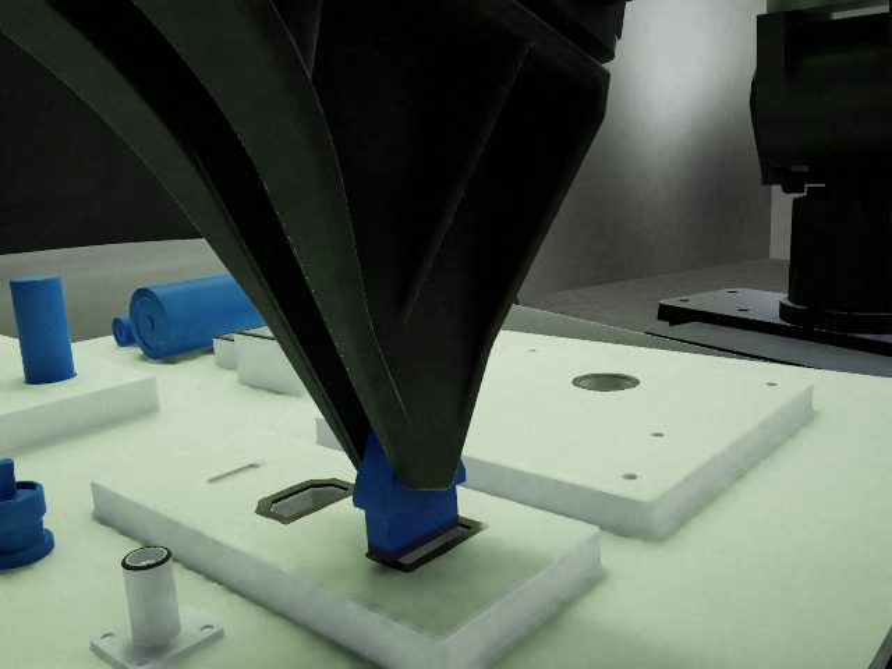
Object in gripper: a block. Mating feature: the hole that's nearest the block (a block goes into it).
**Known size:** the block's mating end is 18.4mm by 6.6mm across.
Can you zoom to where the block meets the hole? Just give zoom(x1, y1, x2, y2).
zoom(300, 450, 490, 640)
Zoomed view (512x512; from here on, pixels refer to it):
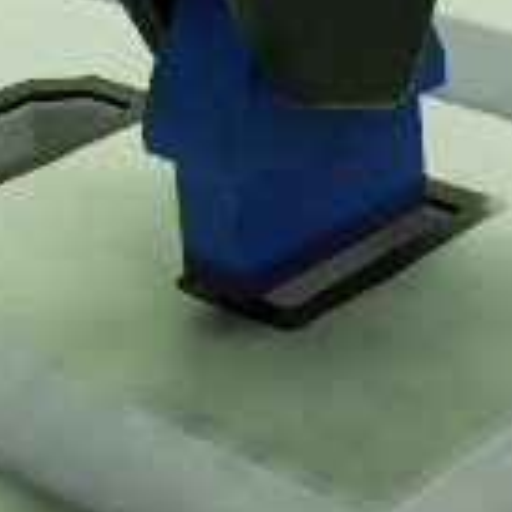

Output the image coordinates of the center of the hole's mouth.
(343, 243)

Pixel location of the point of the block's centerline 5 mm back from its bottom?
(304, 175)

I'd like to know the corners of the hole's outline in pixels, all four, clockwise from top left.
(214, 280), (392, 183), (466, 207), (289, 310)

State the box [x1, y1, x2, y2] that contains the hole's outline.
[214, 183, 466, 310]

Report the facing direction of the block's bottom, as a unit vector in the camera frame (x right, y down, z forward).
[0.07, 0.98, 0.21]

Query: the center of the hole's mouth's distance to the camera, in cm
16.6 cm

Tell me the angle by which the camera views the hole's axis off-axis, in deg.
64

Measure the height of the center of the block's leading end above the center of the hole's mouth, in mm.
2

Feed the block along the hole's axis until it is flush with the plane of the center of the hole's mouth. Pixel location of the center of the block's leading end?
(311, 266)

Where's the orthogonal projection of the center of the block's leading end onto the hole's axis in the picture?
(342, 216)

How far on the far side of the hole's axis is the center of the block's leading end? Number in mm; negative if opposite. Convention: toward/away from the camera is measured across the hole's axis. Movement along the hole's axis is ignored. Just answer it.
-3

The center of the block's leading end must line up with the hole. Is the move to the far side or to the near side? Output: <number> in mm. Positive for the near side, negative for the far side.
-3

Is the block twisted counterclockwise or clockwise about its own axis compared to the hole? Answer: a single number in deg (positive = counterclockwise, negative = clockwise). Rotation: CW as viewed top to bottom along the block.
-2

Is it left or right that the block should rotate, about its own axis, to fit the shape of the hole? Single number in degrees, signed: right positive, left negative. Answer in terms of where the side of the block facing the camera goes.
2

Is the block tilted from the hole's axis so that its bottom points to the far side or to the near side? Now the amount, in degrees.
0°

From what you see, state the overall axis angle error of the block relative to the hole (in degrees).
1
